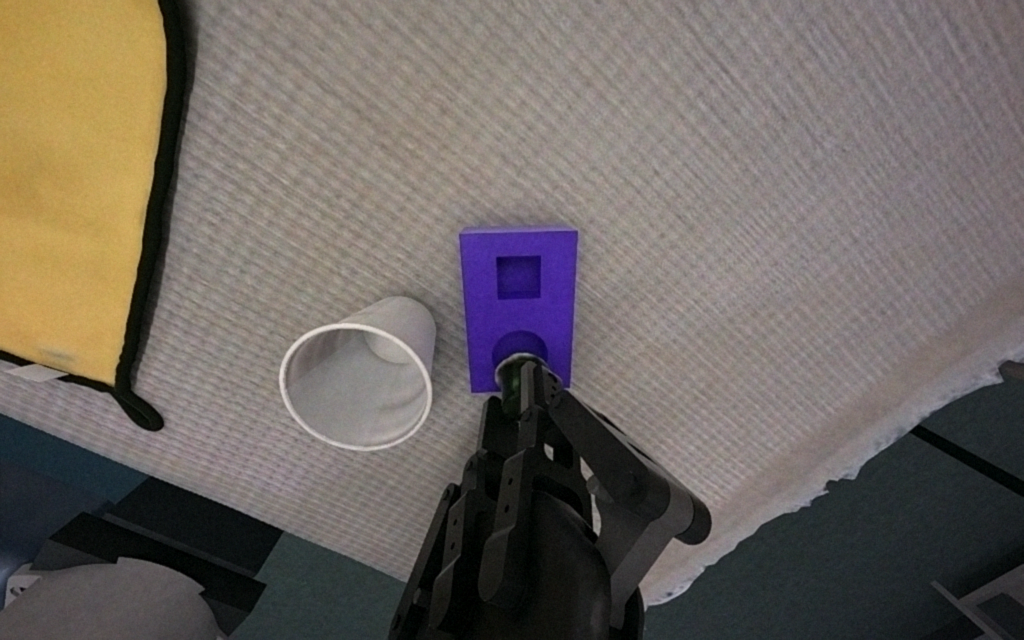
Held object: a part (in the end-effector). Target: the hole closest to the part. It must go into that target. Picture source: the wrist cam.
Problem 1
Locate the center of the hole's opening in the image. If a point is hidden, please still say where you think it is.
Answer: (519, 356)
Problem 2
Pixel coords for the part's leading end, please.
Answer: (522, 374)
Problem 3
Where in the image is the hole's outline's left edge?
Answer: (491, 361)
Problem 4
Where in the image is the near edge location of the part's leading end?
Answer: (518, 352)
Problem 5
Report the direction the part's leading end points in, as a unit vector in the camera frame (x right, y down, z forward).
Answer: [0.01, -0.52, 0.85]
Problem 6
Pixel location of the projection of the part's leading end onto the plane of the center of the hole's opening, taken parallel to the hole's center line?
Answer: (520, 364)
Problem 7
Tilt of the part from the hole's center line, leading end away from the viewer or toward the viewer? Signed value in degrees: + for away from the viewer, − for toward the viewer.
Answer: -10
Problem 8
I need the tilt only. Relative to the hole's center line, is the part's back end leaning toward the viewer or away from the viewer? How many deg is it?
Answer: away, 10 deg
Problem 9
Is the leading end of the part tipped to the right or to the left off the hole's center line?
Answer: right
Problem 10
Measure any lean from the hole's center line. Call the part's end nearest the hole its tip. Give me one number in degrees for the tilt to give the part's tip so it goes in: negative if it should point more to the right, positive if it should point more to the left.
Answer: +5°
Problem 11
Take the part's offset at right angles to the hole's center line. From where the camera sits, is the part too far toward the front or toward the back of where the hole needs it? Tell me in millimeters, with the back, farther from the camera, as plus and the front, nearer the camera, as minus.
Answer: +6.0 mm
